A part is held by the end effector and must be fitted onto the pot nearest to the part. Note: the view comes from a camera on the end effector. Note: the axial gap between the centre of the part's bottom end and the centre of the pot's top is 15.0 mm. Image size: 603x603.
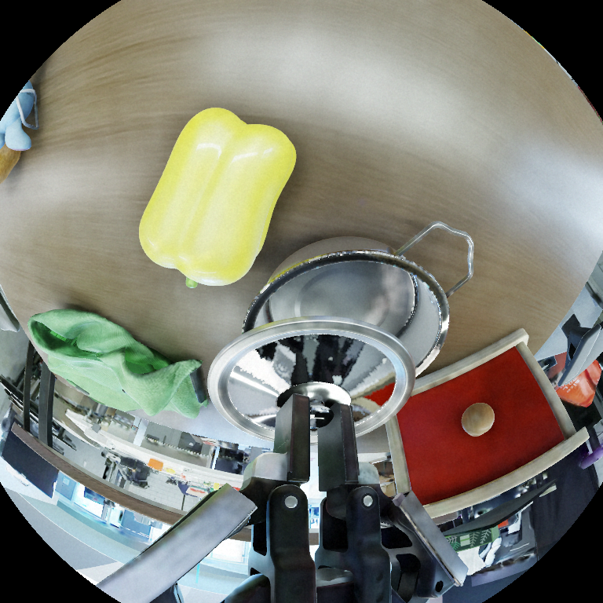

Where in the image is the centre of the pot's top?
[349, 350]
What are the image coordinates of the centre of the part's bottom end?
[312, 397]
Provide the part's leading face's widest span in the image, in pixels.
178 px
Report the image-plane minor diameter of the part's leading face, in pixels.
108 px
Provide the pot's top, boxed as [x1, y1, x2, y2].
[241, 251, 450, 402]
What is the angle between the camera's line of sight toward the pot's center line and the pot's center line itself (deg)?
50°
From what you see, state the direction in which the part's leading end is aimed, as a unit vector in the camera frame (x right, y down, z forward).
[-0.02, -0.53, 0.85]
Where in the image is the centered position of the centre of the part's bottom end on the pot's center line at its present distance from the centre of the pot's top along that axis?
[353, 376]
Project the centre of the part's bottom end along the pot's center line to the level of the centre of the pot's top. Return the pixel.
[312, 372]
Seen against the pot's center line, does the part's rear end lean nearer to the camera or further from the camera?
nearer
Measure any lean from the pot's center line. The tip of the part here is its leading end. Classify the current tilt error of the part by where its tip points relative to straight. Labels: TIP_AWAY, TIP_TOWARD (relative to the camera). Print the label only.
TIP_AWAY
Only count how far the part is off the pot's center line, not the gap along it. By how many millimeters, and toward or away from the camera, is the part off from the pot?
15.3 mm away from the camera.
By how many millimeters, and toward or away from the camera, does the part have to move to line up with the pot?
15.3 mm toward the camera.
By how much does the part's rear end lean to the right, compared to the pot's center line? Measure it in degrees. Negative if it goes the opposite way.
3
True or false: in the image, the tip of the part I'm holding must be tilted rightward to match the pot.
True
